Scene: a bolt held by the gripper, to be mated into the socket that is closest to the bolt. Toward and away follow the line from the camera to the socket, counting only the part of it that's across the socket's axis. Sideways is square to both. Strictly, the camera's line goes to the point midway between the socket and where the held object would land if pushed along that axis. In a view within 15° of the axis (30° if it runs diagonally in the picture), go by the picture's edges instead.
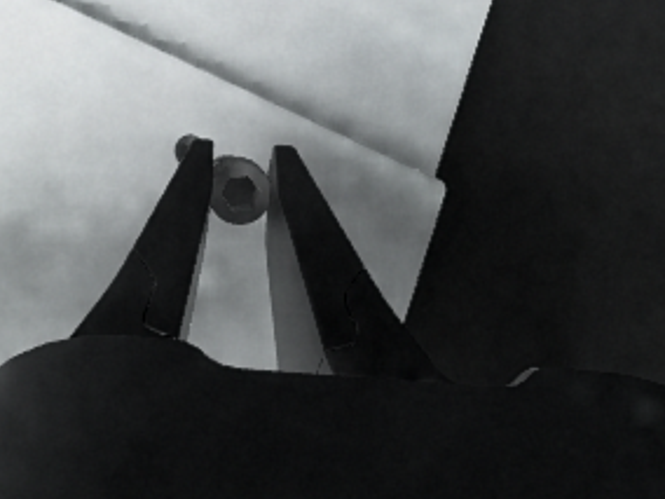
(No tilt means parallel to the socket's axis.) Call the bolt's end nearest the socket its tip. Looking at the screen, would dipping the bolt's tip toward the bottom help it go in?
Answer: Yes
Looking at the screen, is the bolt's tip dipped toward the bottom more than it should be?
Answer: No
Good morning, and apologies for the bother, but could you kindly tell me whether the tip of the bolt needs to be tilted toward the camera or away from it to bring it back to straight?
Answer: Toward
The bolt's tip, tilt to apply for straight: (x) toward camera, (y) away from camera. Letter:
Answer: x
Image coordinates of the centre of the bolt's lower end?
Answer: (226, 171)
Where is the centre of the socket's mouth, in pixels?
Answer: (191, 150)
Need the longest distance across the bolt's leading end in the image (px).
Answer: 35
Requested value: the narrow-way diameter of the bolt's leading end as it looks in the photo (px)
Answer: 34
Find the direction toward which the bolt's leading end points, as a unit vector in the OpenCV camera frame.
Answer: [-0.02, -0.15, 0.99]
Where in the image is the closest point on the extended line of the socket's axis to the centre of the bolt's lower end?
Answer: (223, 131)
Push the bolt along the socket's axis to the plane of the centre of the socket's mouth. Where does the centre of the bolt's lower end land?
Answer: (193, 185)
